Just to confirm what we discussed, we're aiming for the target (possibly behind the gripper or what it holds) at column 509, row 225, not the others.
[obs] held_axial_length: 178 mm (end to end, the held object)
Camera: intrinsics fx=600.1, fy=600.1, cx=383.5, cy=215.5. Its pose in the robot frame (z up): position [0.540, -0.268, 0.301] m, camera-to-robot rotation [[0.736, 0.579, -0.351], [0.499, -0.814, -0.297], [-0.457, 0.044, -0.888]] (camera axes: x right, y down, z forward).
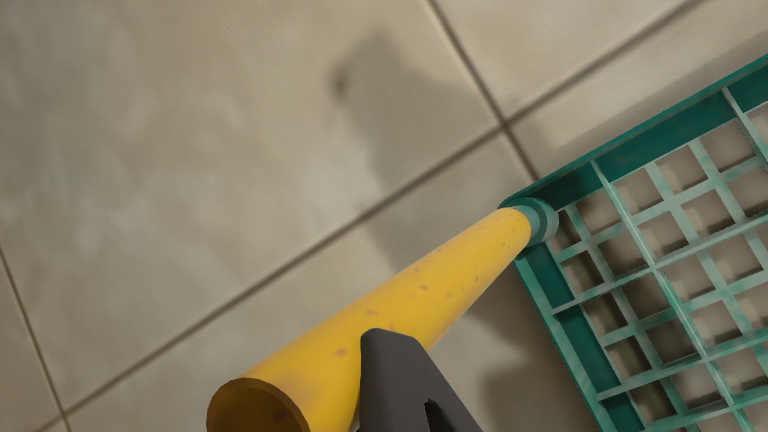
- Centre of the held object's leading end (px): (507, 230)
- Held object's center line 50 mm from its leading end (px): (476, 256)
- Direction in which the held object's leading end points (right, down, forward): [0.40, -0.15, 0.91]
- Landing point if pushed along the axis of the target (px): (513, 229)
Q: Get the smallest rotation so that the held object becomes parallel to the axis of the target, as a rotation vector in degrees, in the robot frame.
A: [-3, -7, 0]
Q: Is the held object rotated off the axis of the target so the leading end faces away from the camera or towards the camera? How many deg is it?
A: Away, 2°
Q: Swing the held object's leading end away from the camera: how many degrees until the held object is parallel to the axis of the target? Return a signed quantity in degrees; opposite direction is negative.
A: -2
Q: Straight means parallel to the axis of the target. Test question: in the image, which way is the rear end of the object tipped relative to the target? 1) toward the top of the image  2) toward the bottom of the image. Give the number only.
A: 2
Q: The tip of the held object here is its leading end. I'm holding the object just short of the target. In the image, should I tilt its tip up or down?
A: Down
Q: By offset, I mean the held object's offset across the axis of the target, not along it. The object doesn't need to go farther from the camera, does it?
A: Yes, it does.
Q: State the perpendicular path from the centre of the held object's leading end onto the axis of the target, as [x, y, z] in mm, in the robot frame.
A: [-2.3, 0.3, 0.0]
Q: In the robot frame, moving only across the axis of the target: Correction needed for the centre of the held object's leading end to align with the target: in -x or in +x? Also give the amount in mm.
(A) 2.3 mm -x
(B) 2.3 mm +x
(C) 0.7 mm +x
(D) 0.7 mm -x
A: A
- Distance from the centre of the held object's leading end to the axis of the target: 2.3 mm
